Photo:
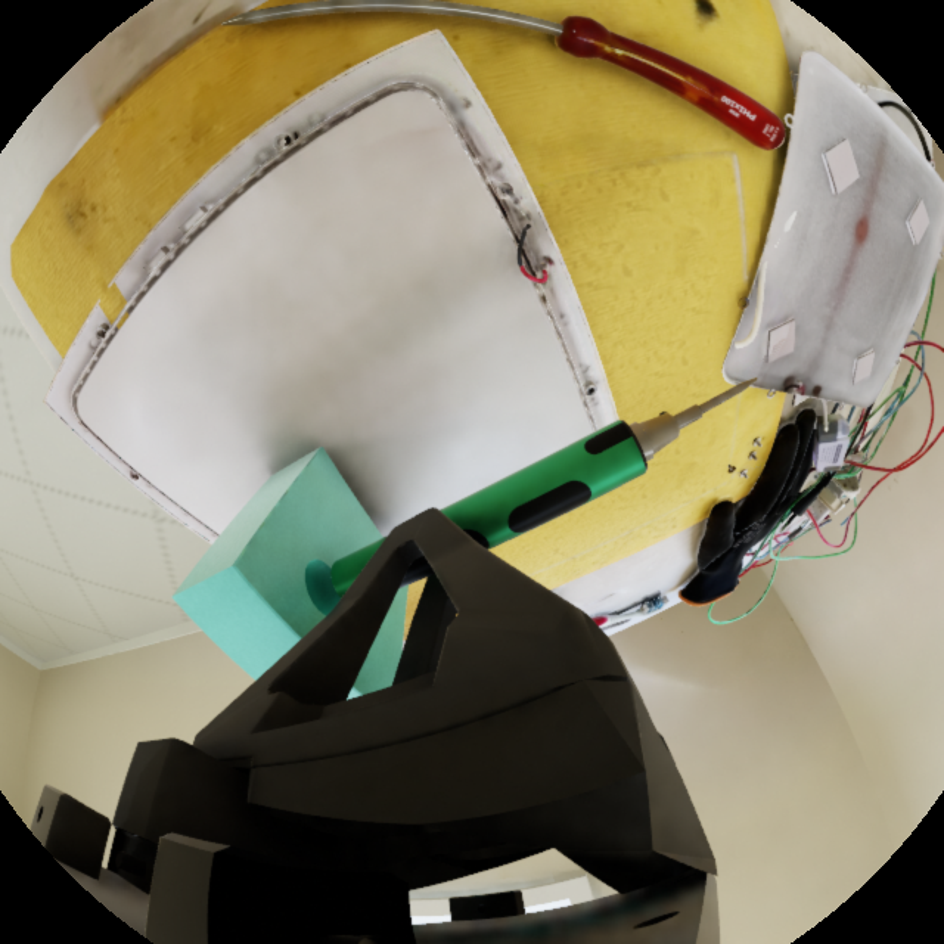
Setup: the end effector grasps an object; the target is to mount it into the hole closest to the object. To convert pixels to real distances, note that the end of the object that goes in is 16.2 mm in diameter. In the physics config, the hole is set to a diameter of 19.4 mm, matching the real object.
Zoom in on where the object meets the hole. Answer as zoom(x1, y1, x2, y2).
zoom(210, 440, 510, 740)
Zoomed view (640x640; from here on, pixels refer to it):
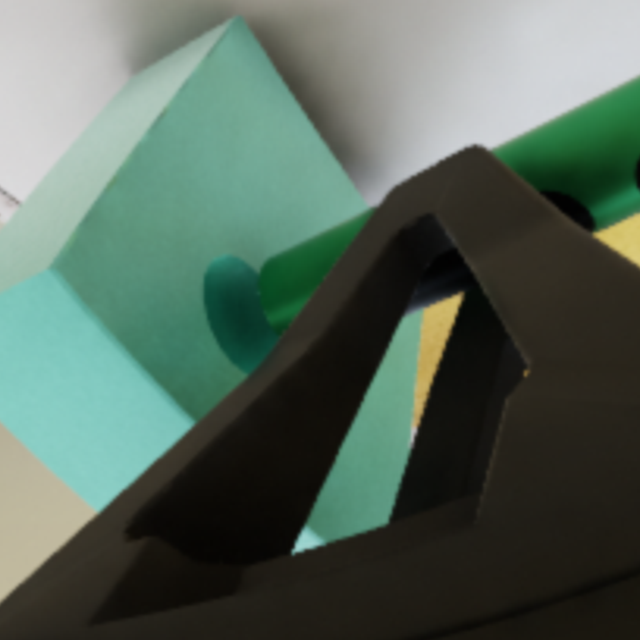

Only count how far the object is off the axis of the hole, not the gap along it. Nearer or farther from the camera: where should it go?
nearer

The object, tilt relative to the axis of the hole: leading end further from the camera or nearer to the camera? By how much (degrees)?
5.7° further

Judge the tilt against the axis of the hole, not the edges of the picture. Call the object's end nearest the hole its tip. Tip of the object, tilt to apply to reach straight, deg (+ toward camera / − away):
5.7°
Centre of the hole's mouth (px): [246, 316]
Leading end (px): [291, 305]
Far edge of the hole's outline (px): [276, 303]
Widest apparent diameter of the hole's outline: 131 px
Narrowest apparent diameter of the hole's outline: 70 px
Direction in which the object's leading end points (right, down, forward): [-0.87, 0.45, 0.22]
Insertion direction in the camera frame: [-0.90, 0.42, 0.12]
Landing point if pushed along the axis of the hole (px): [267, 314]
